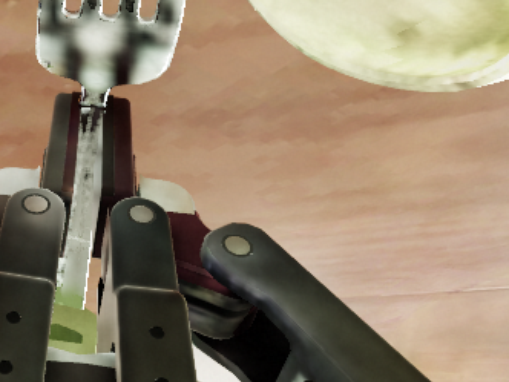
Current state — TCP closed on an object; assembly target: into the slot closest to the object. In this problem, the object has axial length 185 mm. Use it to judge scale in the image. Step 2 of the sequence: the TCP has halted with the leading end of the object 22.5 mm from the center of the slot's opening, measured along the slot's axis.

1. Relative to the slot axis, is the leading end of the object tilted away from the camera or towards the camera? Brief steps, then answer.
Leading end at (59, 303)
50 mm back along its center line: (70, 236)
If it were straight, that would be at (69, 226)
The difference has a component of 9.8 px towards the camera
At about 2.65 px/mm, that's 9.8 / 2.65 = 3.7 mm
Its rear end leans asin(3.7 / 50) = 4° that way, so its leading end points away from the camera
So: away
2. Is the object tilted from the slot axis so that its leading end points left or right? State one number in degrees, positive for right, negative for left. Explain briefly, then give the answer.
Leading end at (59, 303)
50 mm back along its center line: (70, 236)
If it were straight, that would be at (69, 226)
The difference has a component of 1.6 px right
At about 3.22 px/mm, that's 1.6 / 3.22 = 0.5 mm
Its rear end leans asin(0.5 / 50) = 1° that way, so its leading end points left
So: -1
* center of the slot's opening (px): (55, 331)
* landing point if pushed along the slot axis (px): (55, 331)
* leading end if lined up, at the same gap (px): (59, 304)
